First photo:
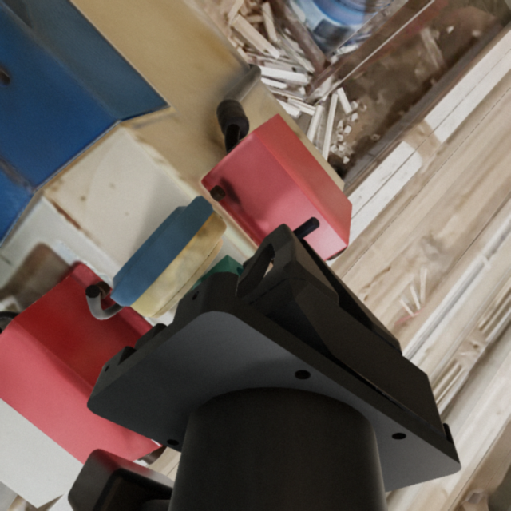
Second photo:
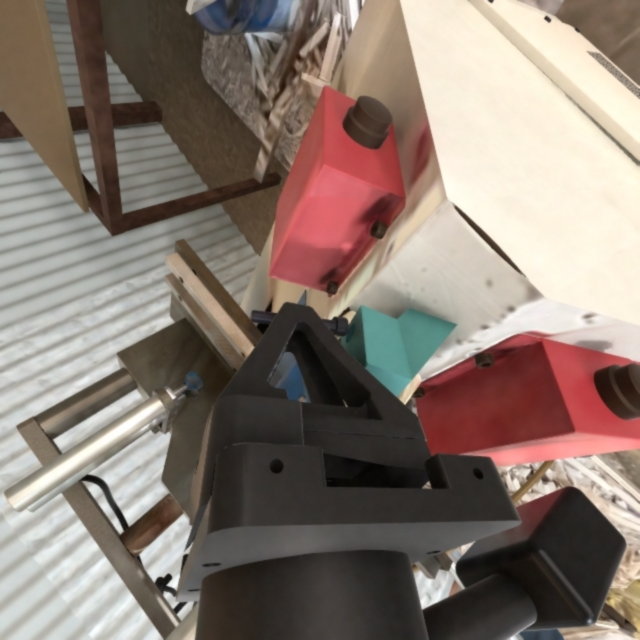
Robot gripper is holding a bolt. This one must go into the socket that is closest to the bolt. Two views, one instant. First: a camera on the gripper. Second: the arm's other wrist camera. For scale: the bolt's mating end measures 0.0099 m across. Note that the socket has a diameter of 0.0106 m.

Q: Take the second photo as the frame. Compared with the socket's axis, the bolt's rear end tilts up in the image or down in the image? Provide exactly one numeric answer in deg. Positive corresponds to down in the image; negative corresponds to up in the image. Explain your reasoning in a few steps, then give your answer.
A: Leading end at [344, 327]
30 mm back along its center line: [288, 320]
If it were straight, that would be at [290, 305]
The difference has a component of 14.2 px down in the image
At about 2.04 px/mm, that's 14.2 / 2.04 = 7.0 mm
Its rear end leans asin(7.0 / 30) = 13° that way, so its leading end points up in the image
Answer: 13

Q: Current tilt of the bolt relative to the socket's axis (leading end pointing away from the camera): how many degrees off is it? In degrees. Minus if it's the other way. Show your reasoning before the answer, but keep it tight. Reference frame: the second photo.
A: If it were straight, the bolt would be seen about 74° from end-on
It's seen about 64° from end-on
Its rear end leans 74 - 64 = 10° towards the camera, so its leading end points away from the camera
Answer: 10

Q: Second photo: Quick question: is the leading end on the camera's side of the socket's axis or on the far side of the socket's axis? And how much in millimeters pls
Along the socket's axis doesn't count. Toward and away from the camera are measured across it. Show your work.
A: The second photo: leading end at [344, 327], socket at [350, 333]
The first photo: leading end at [249, 269], socket at [243, 275]
Let g be the gap along the axis, d the offset away from the second photo's camera, and s the offset downward in the second photo
s ≈ -1.8 mm
In the second photo it looks 3.9 mm out along the axis: 0.96 g + 0.29 d = 3.9
In the first photo it looks -0.3 mm across the axis (down is positive): -0.92 d - 0.39 s = -0.3
Solving: g = 3.7 mm, d = 1.1 mm
Answer: Far side, 1.1 mm

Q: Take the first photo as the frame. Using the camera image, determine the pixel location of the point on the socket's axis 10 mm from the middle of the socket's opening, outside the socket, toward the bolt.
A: [257, 263]

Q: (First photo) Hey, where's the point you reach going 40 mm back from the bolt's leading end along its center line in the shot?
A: [303, 230]

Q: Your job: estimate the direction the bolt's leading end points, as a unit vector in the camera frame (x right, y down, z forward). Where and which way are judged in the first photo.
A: [-0.66, 0.49, 0.57]

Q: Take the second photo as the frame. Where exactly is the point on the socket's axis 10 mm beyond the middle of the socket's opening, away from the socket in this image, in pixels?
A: [332, 326]

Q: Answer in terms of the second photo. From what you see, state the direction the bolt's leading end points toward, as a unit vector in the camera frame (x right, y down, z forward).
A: [0.93, 0.12, 0.36]

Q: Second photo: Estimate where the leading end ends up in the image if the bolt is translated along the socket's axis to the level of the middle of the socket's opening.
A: [351, 329]

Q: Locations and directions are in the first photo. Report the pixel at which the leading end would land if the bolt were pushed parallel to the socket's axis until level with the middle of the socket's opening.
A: [244, 273]

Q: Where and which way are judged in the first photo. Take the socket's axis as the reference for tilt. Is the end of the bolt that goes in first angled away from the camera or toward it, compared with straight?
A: away

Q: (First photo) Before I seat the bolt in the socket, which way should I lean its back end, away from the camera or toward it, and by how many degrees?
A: Away from the camera, by 17 degrees.
